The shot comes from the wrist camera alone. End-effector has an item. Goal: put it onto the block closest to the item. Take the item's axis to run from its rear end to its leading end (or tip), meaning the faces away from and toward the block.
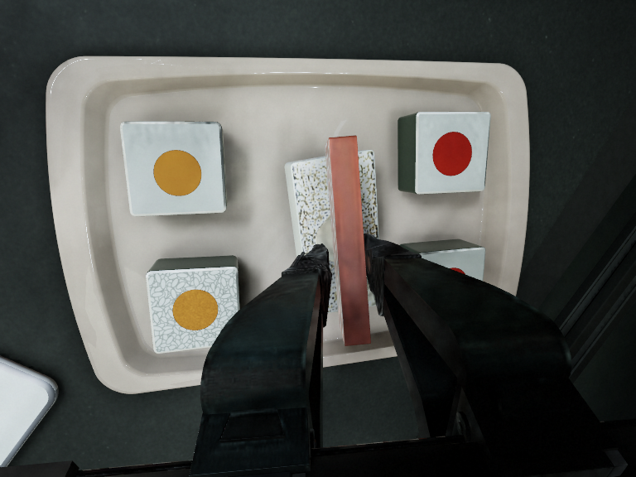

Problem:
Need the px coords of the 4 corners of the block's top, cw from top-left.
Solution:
[290, 158], [375, 150], [383, 303], [306, 317]

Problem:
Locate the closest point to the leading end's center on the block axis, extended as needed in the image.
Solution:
[347, 241]

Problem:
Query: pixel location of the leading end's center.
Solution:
[343, 236]

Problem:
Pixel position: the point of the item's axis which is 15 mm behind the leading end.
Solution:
[347, 241]

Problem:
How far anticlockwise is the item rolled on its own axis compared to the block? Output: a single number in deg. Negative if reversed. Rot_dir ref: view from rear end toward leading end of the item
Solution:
-1

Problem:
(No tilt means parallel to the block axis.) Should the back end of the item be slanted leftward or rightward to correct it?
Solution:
It should be slanted rightward.

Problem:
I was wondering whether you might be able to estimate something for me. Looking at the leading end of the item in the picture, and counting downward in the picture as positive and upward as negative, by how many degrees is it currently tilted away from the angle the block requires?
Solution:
+4°

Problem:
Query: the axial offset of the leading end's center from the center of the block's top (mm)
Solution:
10.3 mm

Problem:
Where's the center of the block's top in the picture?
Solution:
[340, 236]

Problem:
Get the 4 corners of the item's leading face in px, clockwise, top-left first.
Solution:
[324, 145], [348, 143], [361, 322], [339, 324]

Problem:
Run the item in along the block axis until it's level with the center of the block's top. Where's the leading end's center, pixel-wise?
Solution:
[336, 232]

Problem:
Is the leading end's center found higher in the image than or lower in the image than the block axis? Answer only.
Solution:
higher
